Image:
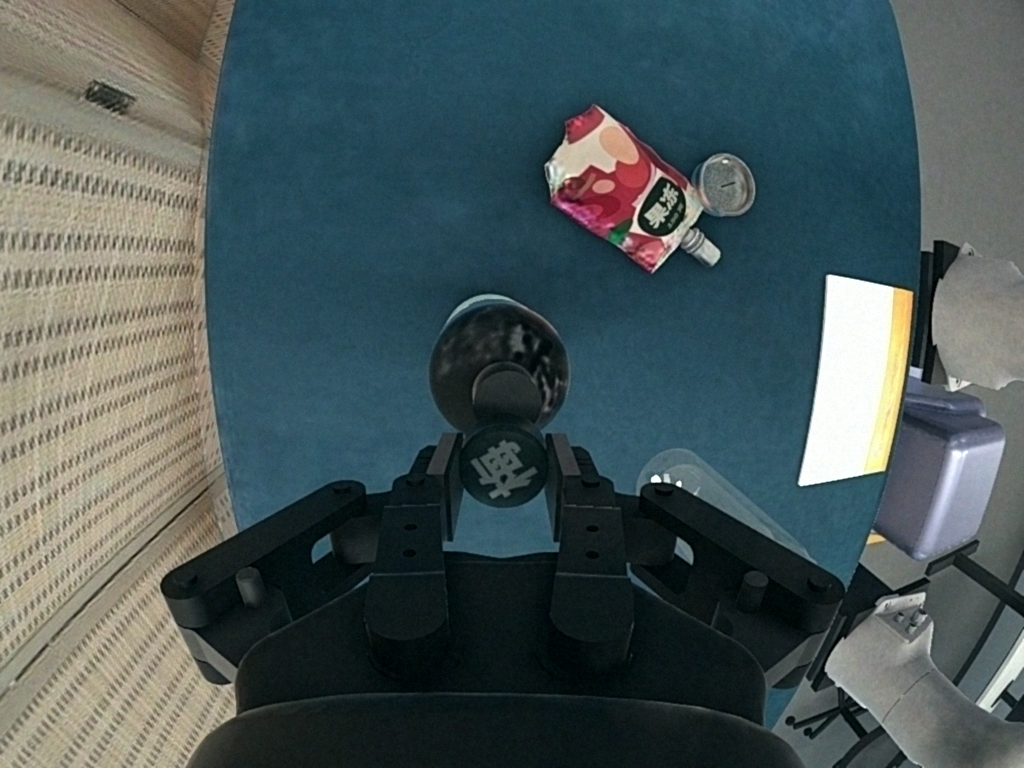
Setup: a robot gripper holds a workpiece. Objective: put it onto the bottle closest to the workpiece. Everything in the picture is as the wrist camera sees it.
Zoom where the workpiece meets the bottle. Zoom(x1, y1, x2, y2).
zoom(390, 330, 640, 580)
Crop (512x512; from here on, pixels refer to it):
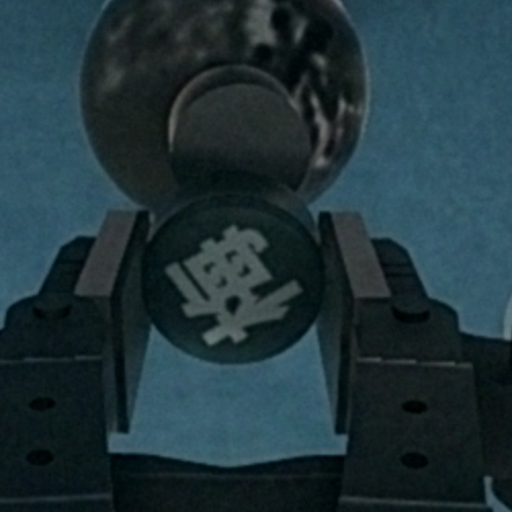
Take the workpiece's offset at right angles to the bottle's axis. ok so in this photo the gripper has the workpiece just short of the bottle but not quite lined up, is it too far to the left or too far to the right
too far to the left
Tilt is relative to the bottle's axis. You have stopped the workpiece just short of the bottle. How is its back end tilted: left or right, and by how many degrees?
Left, 4.8°
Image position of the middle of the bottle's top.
[240, 153]
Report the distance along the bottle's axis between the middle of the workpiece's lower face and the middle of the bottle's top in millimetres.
3.3 mm
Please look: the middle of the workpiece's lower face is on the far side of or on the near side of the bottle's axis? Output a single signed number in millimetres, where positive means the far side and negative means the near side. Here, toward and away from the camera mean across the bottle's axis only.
15.8
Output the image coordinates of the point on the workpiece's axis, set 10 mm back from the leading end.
[233, 274]
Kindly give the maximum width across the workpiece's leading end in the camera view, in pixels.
173 px
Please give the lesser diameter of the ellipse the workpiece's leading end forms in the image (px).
158 px
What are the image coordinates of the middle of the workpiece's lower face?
[233, 250]
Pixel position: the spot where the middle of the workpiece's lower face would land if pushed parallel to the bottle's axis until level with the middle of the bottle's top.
[232, 244]
